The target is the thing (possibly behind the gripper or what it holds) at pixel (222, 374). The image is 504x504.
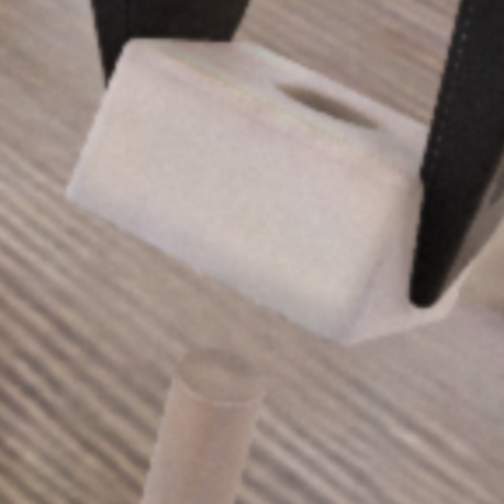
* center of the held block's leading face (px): (260, 259)
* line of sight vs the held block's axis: 76°
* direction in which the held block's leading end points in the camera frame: [-0.38, 0.91, 0.18]
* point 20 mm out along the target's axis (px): (268, 197)
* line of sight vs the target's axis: 54°
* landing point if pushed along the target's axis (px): (234, 356)
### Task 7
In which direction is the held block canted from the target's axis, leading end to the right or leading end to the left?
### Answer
left
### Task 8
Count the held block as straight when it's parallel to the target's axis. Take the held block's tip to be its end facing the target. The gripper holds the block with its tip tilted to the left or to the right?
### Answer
The tip is tilted to the left.
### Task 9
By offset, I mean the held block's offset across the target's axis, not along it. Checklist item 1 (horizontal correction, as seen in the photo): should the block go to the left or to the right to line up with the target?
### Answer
Left
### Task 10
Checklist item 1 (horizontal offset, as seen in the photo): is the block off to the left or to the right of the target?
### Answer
Right
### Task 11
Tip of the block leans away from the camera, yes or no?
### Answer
No
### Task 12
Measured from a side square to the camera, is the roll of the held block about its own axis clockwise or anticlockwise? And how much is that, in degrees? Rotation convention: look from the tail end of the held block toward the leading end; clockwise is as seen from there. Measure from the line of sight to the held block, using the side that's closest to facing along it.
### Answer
clockwise, 20°
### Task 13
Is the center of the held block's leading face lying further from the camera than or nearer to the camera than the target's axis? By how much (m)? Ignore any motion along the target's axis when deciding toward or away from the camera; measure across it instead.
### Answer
further, 0.0032 m
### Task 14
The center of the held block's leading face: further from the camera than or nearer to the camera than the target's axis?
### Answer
further
